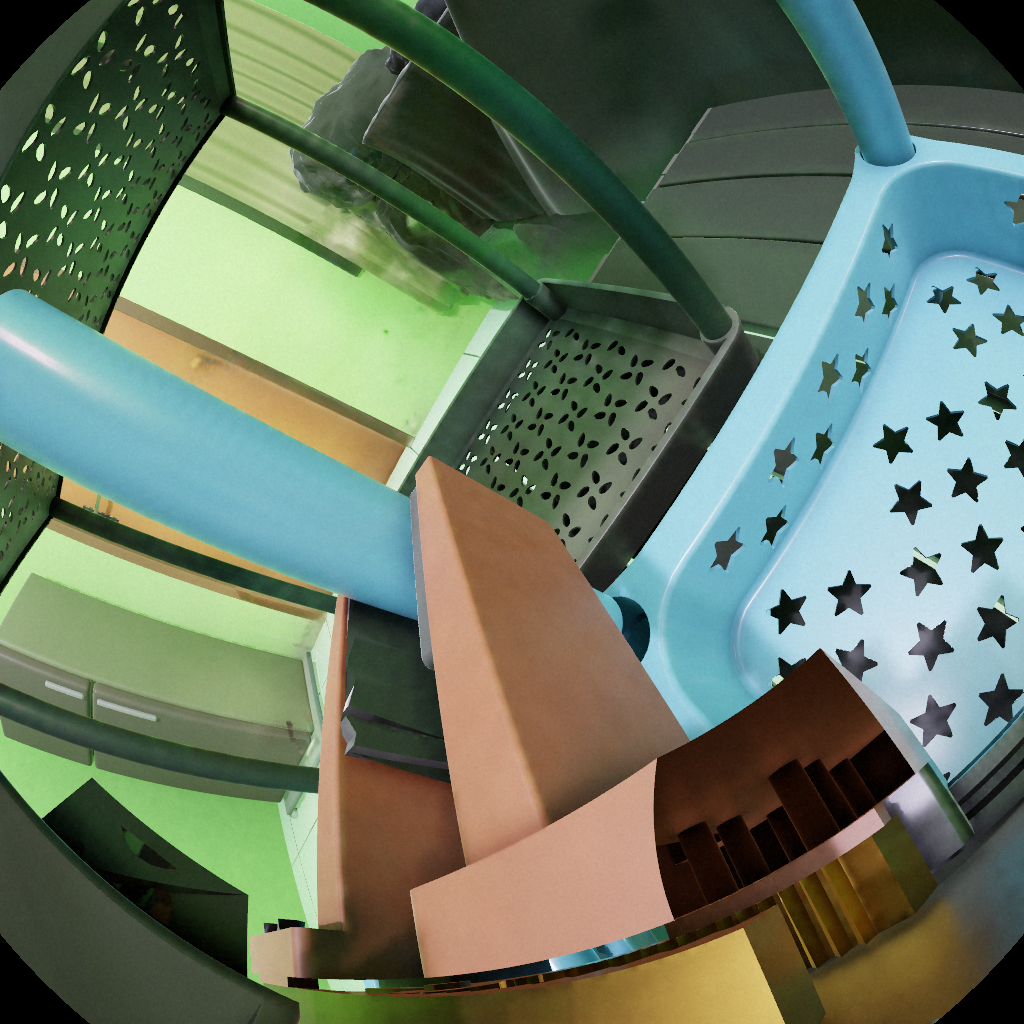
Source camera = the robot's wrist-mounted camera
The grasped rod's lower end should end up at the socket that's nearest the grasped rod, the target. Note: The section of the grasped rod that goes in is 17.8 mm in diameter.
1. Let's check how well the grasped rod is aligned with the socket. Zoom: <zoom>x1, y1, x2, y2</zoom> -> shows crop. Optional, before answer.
<zoom>330, 470, 760, 900</zoom>
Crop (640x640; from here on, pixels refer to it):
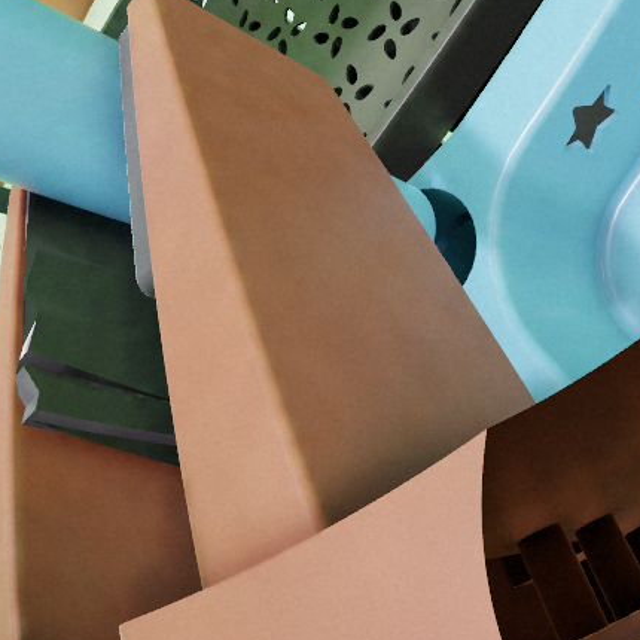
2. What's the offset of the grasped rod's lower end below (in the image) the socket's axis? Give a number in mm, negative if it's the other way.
-1
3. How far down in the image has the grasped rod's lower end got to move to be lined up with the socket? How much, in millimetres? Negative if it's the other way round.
1
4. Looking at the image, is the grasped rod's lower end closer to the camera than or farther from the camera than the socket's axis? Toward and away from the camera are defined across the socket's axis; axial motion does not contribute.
farther
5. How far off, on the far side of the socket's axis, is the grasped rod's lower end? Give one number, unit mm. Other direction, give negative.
4
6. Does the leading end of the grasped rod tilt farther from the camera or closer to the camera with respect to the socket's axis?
closer
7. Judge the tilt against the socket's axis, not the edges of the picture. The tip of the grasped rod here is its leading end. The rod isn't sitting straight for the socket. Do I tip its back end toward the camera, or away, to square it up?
Toward
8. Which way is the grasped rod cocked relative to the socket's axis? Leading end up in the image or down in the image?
down
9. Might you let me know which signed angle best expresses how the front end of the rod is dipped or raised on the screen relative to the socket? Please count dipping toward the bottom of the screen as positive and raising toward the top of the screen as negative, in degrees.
+4°
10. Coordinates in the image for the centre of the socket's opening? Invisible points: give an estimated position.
(422, 248)
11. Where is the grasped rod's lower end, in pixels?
(394, 238)
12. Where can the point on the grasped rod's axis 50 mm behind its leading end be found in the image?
(117, 133)
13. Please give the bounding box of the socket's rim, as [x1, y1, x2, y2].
[373, 189, 474, 309]
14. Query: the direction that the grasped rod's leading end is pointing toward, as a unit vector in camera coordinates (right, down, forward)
[0.75, 0.39, 0.54]
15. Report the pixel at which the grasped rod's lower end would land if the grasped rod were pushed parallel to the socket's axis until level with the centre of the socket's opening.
(401, 240)
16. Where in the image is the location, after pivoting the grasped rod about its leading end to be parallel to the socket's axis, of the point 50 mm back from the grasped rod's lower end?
(120, 161)
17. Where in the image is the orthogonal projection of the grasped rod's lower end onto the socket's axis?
(415, 247)
